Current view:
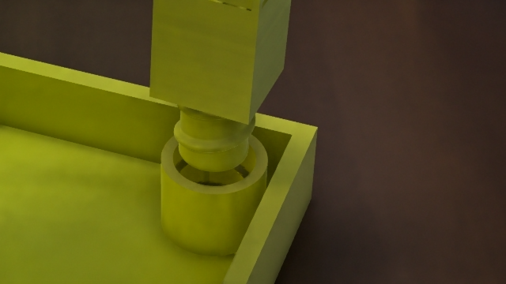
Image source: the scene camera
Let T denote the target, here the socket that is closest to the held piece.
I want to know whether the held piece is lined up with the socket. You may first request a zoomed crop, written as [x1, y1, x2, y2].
[90, 0, 340, 250]
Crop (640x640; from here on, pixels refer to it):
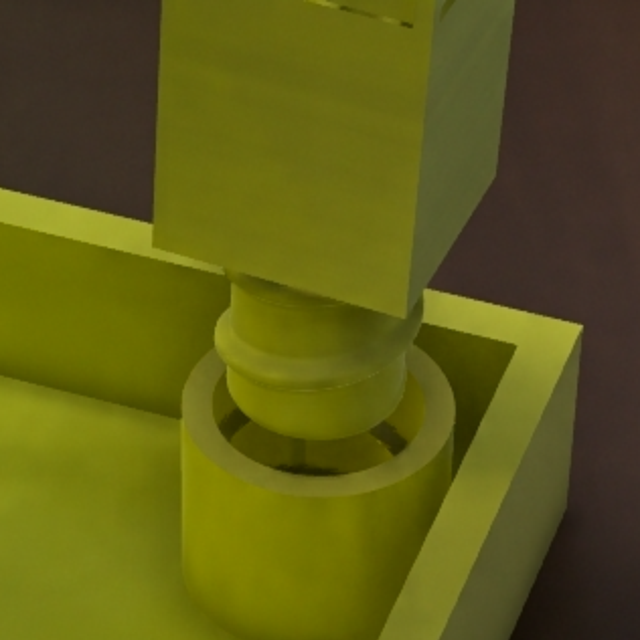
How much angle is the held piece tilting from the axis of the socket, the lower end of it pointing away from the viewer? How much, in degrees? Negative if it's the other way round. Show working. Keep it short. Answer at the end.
If it were straight, the held piece would be seen about 49° from end-on
It's seen about 51° from end-on
Its rear end leans 51 - 49 = 2° away from the viewer, so its lower end points toward the viewer
Answer: -2
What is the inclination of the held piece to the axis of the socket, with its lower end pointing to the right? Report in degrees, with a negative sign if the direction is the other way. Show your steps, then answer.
Lower end at (315, 386)
50 mm back along its center line: (342, 25)
If it were straight, that would be at (325, 35)
The difference has a component of 17.0 px to the right
At about 9.31 px/mm, that's 17.0 / 9.31 = 1.8 mm
Its rear end leans asin(1.8 / 50) = 2° that way, so its lower end points to the left
Answer: -2
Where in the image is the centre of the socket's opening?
(318, 405)
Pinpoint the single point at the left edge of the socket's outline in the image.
(210, 401)
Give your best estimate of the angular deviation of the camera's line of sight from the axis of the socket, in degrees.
49°
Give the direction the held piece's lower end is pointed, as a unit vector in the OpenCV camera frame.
[-0.08, 0.78, 0.62]
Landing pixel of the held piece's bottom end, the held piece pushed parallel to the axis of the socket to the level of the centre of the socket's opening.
(314, 406)
